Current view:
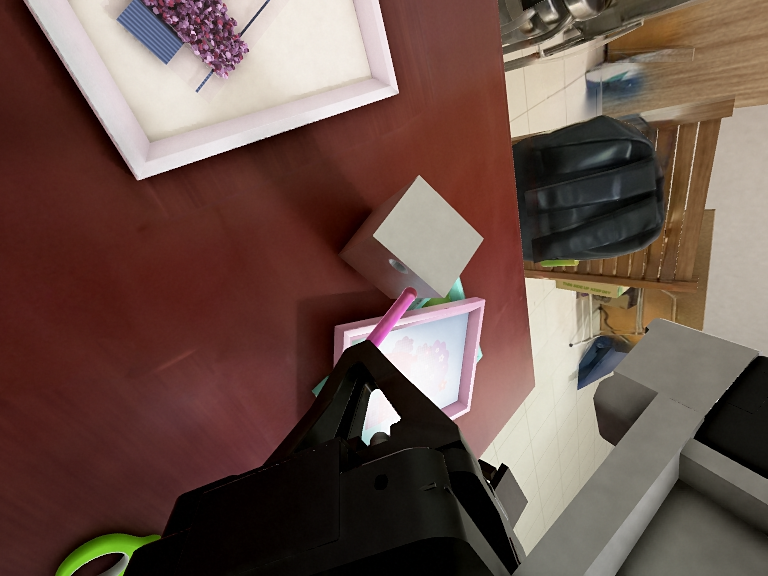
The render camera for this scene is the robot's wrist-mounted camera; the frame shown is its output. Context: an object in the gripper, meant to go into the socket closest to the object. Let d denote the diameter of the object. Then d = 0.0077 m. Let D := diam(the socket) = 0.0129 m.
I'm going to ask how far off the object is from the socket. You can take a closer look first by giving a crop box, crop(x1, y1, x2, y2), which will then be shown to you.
crop(350, 220, 490, 360)
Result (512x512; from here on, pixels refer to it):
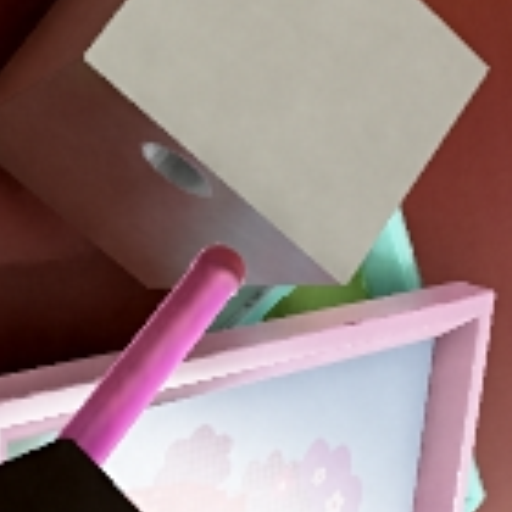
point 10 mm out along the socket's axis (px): (141, 216)
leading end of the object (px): (227, 259)
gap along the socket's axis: 12.8 mm

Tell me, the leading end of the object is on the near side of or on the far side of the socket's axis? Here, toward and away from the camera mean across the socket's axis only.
near side

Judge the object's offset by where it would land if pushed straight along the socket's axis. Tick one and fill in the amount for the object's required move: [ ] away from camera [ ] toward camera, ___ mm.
Away from camera, 17.6 mm
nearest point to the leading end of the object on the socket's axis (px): (131, 229)
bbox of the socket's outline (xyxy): [143, 143, 208, 194]
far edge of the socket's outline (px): (169, 180)

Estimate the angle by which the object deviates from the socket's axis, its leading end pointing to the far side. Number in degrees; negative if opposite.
16.9

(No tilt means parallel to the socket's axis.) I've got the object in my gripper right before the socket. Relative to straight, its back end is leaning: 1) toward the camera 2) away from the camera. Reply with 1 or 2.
1
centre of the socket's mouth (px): (175, 169)
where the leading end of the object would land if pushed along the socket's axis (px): (274, 192)
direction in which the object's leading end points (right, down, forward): [0.55, -0.65, 0.52]
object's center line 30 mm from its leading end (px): (114, 405)
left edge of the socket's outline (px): (143, 146)
